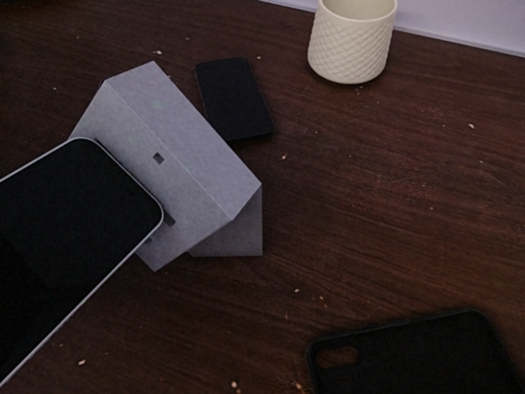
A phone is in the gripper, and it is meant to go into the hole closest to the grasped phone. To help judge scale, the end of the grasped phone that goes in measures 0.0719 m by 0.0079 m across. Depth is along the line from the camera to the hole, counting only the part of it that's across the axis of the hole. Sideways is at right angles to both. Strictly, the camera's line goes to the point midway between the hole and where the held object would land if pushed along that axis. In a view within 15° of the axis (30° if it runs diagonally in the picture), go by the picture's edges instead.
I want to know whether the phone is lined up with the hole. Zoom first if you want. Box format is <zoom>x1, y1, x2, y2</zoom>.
<zoom>0, 30, 270, 300</zoom>
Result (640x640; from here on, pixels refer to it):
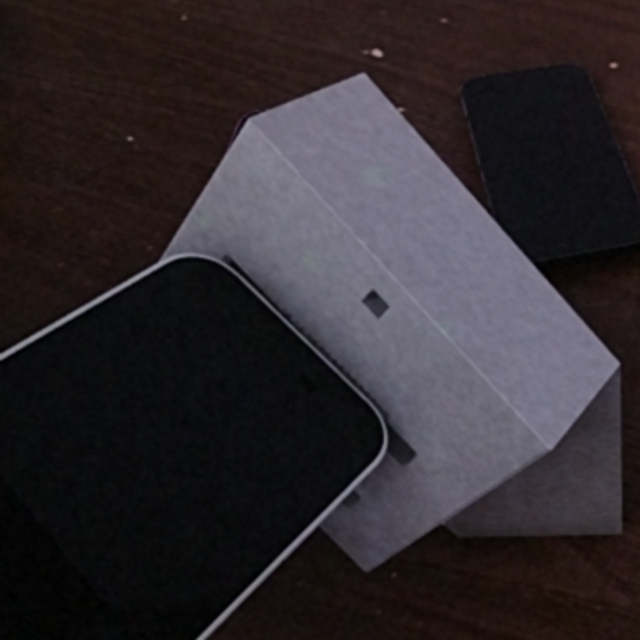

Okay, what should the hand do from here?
Swing the phone's back end 3 deg towards the camera, pivoting on its leading end. Shift the phone 0.0063 m down in the image and 0.0040 m away from the camera. Then slide it straight in.

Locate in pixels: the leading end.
(302, 345)

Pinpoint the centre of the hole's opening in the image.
(317, 364)

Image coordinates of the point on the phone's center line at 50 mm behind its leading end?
(153, 460)

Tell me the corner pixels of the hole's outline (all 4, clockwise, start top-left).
(226, 252), (419, 455), (403, 467), (214, 270)

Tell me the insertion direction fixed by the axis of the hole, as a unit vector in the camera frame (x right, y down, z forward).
[0.39, -0.51, 0.77]

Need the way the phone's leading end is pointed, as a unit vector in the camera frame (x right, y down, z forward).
[0.41, -0.55, 0.72]

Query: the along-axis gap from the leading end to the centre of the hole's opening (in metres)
0.0030 m

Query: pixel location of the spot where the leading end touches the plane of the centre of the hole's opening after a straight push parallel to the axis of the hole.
(310, 339)
